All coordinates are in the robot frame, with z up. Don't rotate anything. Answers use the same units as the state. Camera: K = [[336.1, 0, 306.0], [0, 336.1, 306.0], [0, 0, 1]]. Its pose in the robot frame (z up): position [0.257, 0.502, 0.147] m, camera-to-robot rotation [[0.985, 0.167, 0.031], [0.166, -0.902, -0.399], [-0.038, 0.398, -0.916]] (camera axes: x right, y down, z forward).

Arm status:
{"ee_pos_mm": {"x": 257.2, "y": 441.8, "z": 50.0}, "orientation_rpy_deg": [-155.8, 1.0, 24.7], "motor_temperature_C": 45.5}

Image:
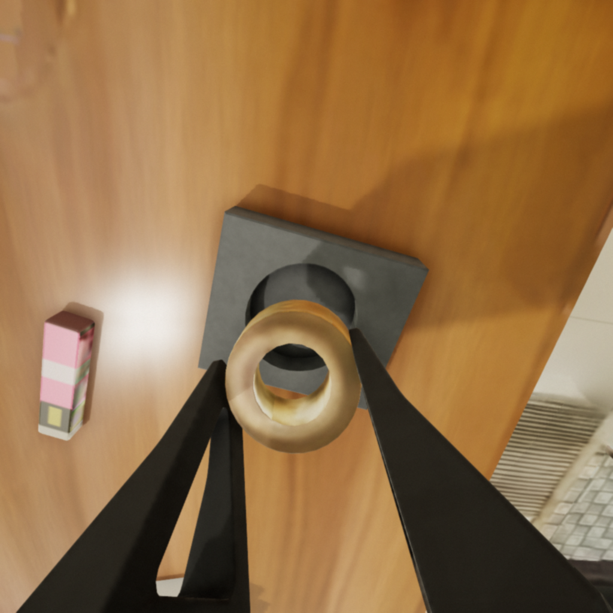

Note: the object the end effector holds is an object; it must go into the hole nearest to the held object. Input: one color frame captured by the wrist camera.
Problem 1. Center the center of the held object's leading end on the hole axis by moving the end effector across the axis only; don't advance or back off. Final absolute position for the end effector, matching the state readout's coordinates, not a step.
{"x": 257.6, "y": 444.5, "z": 50.0}
